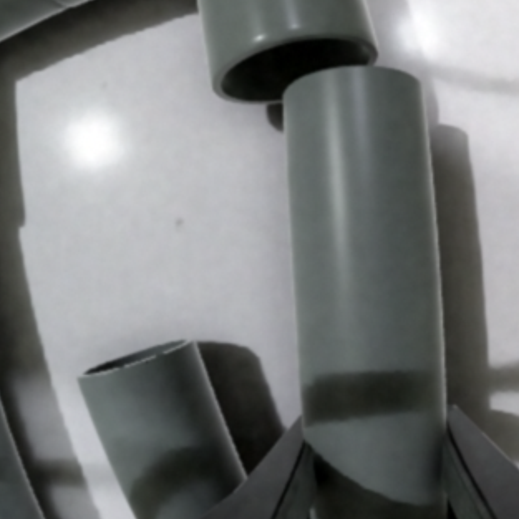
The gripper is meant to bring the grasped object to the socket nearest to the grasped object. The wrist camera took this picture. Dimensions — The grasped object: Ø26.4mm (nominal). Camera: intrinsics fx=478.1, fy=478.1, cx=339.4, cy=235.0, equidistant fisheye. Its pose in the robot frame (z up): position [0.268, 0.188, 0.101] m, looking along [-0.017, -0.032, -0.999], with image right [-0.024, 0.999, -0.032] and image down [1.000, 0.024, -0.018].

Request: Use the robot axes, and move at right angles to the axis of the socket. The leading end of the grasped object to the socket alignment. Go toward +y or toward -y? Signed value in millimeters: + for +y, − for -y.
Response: -9.3

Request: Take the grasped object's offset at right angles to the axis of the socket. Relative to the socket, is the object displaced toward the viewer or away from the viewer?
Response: Away from the viewer

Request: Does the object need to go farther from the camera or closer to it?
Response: Closer to the camera, by 2.4 mm.

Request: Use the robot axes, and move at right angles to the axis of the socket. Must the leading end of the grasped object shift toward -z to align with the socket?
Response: No

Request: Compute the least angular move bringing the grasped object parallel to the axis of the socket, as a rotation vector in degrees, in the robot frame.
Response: [-1, 3, 9]

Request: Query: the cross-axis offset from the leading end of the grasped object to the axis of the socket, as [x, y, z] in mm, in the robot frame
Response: [2.3, -9.3, 2.3]

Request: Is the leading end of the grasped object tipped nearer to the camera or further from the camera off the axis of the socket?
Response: Further

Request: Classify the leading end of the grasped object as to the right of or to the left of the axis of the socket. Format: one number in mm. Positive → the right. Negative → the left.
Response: 9.6

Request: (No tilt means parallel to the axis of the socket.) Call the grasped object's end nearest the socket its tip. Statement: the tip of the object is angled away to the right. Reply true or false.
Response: true

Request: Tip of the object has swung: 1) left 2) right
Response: 2
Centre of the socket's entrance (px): (295, 72)
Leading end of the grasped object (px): (353, 93)
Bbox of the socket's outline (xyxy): [222, 38, 367, 99]
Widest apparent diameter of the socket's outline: 148 px
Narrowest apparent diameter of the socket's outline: 53 px
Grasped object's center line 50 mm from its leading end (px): (370, 362)
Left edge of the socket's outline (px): (224, 91)
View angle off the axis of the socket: 68.6 degrees
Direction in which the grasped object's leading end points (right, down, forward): [-0.06, -1.00, 0.07]
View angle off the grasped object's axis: 69.2 degrees
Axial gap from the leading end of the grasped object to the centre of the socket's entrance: 5.8 mm
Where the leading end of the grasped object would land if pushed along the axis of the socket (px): (346, 65)
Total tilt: 9.4 degrees
